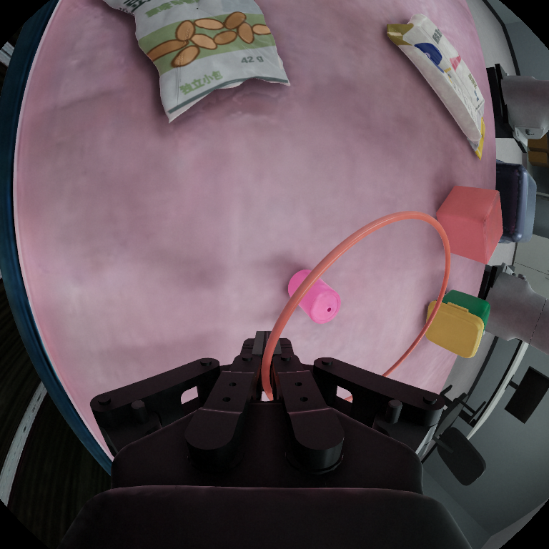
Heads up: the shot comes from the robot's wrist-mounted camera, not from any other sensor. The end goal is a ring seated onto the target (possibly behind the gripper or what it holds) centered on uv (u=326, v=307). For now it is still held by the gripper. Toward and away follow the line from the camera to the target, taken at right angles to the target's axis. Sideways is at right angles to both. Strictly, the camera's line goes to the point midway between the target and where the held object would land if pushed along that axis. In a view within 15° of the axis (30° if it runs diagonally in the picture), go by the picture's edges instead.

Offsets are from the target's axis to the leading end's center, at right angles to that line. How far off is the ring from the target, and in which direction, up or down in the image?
7 mm up
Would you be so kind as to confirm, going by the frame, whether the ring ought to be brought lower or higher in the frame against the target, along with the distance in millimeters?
Lower, 7 mm
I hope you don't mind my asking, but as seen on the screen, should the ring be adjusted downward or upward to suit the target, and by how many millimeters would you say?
Downward, 7 mm
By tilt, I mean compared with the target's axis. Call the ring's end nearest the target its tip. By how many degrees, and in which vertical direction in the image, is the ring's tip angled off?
5.7° up
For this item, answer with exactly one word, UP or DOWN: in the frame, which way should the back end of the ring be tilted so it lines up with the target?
UP
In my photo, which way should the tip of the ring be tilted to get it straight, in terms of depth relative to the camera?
Away from the camera
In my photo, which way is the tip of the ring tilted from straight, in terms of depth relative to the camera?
Toward the camera
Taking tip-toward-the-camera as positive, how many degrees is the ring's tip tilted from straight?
8.7 degrees
